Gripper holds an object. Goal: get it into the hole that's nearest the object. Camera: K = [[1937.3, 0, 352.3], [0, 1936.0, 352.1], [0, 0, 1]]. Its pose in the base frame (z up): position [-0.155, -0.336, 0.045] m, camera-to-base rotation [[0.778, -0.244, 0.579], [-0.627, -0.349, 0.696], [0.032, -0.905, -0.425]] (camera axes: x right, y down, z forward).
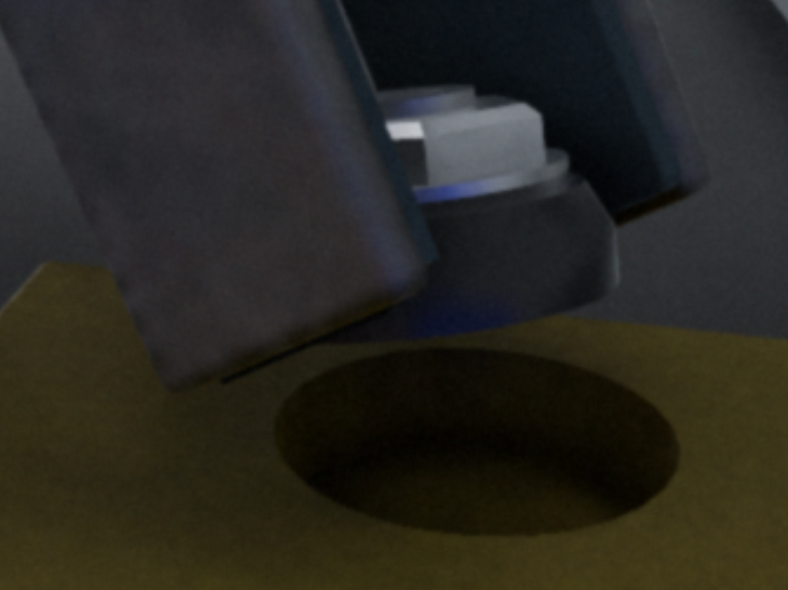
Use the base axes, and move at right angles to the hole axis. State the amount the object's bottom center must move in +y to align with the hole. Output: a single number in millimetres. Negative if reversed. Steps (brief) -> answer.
Move right ≈ 5.0 mm, along [0.73, -0.68, 0.00]
Move away from the camera ≈ -0.6 mm, along [0.68, 0.73, 0.00]
y: 5.0 × -0.68 + -0.6 × 0.73 = -3.8 mm
Answer: -3.8
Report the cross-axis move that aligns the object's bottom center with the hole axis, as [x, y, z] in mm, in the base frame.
[3.3, -3.8, 0.0]
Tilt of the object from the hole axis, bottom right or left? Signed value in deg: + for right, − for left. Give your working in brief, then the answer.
Bottom at (417, 299)
10 mm back along its center line: (402, 164)
If it were straight, that would be at (423, 171)
The difference has a component of 21.9 px left
At about 13.87 px/mm, that's 21.9 / 13.87 = 1.6 mm
Its rear end leans asin(1.6 / 10) = 9° that way, so its bottom points right
Answer: 9
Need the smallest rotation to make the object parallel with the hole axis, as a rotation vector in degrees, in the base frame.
[16, -2, 0]
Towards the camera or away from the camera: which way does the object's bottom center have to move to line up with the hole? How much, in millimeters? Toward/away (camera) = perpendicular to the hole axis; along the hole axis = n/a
towards, 0.6 mm
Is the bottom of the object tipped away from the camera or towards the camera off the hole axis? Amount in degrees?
towards, 13°
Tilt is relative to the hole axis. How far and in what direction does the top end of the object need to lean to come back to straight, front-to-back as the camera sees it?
13° toward the camera
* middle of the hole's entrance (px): (476, 433)
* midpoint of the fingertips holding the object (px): (454, 273)
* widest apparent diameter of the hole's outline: 406 px
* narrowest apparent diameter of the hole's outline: 187 px
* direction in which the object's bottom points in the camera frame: [0.11, 0.97, 0.20]
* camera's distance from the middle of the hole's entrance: 14.7 cm
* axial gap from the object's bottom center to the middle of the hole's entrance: 10.5 mm
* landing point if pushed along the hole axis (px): (410, 426)
